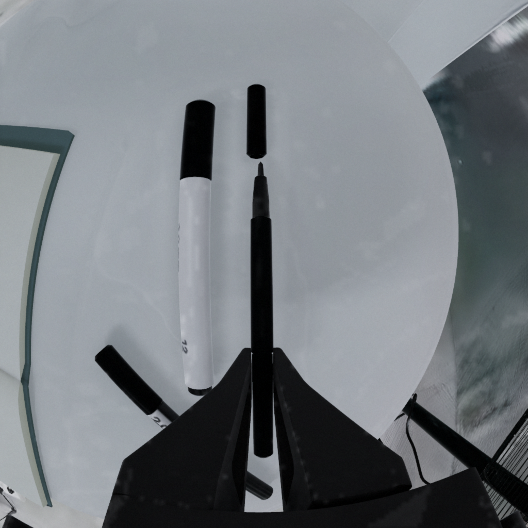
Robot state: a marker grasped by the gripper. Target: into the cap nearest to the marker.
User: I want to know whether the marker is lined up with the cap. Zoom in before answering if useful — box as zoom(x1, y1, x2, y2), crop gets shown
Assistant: zoom(200, 130, 300, 230)
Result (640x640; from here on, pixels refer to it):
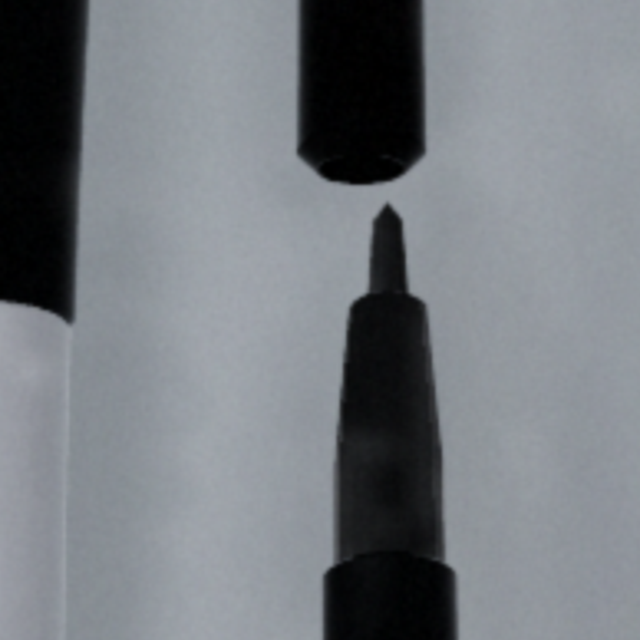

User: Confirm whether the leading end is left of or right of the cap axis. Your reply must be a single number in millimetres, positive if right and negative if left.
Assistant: 2

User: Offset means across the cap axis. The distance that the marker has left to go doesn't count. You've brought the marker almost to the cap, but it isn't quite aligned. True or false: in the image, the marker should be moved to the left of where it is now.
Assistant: True

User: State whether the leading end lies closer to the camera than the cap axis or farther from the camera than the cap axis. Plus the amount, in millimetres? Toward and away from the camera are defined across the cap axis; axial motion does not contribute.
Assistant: 1 mm closer

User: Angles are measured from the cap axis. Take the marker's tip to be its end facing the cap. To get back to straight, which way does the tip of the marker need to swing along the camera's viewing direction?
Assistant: Toward the camera

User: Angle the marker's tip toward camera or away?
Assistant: toward
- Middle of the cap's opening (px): [361, 169]
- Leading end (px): [387, 201]
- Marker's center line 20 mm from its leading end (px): [389, 428]
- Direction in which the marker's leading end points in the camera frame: [-0.01, -0.98, 0.20]
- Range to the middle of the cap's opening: 14.0 cm
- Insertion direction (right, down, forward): [-0.01, -1.00, -0.04]
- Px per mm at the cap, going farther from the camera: 4.3
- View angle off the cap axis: 70 degrees
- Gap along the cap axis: 3 mm
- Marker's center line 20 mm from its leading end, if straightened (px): [389, 448]
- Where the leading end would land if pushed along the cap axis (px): [387, 166]
